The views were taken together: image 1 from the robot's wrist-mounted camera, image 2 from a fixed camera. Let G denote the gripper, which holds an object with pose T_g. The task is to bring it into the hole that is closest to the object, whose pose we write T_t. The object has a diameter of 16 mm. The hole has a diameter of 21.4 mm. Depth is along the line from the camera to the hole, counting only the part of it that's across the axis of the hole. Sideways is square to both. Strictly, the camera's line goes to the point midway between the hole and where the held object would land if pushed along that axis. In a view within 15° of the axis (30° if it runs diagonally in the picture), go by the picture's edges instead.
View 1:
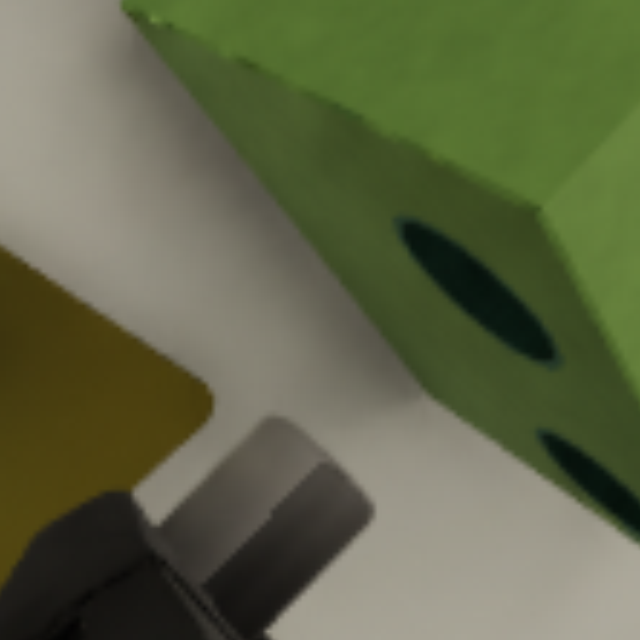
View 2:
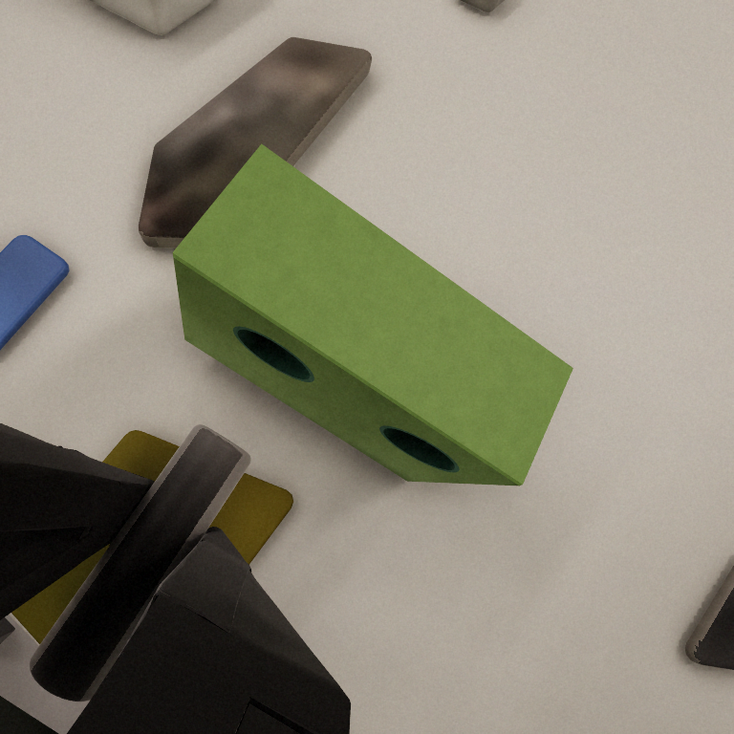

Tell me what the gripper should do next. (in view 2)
Swing the object's back end 2° nearer to the camera, pivoting on its leading end. Then push it straight in.
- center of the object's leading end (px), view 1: [328, 457]
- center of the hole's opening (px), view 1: [477, 293]
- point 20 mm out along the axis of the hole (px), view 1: [350, 430]
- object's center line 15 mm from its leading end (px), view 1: [229, 559]
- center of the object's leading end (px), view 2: [226, 439]
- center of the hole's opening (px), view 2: [273, 355]
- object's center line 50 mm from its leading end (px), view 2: [90, 639]
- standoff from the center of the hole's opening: 23.6 mm
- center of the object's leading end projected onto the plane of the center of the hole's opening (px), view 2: [278, 360]
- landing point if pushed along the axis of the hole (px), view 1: [475, 297]
